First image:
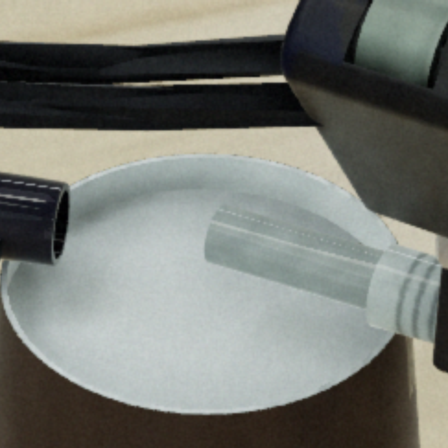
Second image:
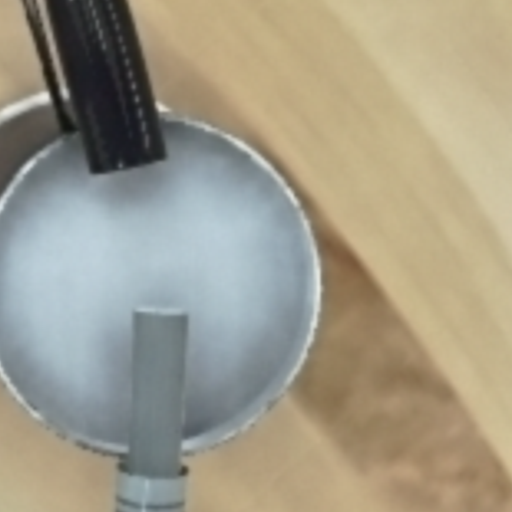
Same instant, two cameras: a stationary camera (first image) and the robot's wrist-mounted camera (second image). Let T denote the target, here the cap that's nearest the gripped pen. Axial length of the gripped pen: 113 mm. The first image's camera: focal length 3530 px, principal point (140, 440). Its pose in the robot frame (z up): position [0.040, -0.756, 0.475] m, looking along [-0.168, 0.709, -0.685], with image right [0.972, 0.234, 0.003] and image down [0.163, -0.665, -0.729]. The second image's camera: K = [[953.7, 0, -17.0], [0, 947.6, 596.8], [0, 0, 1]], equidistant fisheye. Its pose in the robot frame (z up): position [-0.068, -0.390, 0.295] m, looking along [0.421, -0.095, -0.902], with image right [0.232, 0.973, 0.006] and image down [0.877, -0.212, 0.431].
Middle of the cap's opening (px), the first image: (61, 224)
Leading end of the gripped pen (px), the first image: (217, 234)
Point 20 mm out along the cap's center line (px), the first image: (193, 243)
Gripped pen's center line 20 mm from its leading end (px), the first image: (342, 271)
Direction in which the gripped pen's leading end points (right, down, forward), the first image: [-0.89, -0.29, 0.35]
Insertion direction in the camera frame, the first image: [-0.98, -0.15, 0.14]
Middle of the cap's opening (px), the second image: (129, 167)
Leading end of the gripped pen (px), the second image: (161, 310)
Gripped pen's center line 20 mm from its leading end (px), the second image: (155, 430)
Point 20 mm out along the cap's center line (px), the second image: (157, 285)
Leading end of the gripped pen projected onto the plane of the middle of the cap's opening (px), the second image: (127, 168)
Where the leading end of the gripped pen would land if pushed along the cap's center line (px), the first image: (60, 211)
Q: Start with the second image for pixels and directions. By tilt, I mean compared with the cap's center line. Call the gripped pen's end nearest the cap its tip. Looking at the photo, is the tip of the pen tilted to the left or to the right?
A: To the right.
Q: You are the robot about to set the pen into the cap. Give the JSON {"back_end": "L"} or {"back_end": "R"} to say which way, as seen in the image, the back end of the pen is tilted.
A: {"back_end": "L"}
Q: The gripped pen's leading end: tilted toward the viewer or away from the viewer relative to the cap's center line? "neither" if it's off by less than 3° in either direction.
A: Away
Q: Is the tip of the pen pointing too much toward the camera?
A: No
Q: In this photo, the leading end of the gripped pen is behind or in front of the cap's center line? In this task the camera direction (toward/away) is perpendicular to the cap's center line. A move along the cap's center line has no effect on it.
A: In front
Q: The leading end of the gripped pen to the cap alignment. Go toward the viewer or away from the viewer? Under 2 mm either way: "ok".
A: Away
